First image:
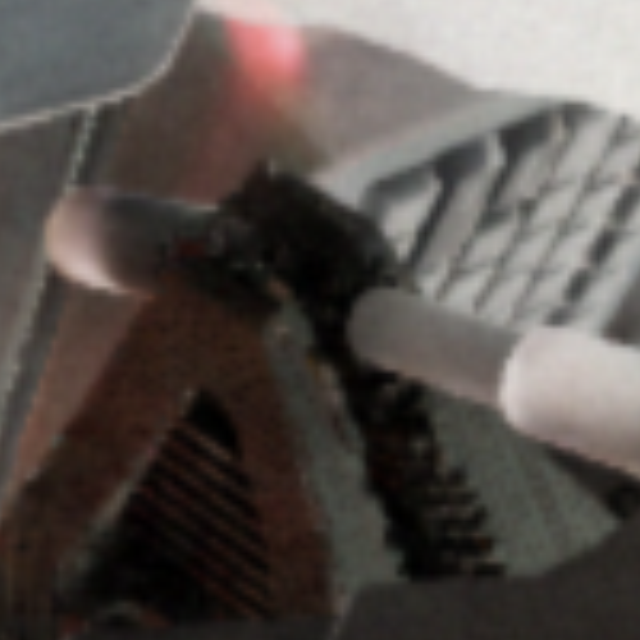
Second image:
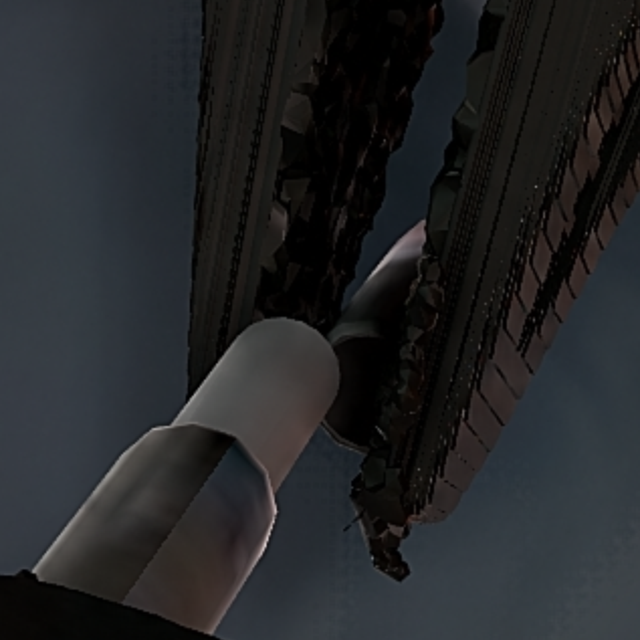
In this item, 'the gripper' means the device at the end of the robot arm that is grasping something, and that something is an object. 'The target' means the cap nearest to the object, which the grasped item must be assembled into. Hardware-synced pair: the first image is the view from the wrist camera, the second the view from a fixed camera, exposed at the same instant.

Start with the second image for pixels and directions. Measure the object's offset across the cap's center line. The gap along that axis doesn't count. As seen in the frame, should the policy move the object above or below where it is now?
Below
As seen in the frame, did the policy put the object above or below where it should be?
Above
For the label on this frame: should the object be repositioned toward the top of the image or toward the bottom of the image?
Bottom
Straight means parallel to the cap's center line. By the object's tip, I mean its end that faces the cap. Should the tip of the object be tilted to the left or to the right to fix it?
The tip should be tilted to the right.
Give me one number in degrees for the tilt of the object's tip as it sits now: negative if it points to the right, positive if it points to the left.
+4°
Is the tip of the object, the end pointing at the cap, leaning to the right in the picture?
No
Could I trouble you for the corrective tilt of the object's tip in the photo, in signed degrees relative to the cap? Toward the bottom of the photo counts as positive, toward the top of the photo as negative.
-2°
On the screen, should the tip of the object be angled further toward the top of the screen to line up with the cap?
Yes
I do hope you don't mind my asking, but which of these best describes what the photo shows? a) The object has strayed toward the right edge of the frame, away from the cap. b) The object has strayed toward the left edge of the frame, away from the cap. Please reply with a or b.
b
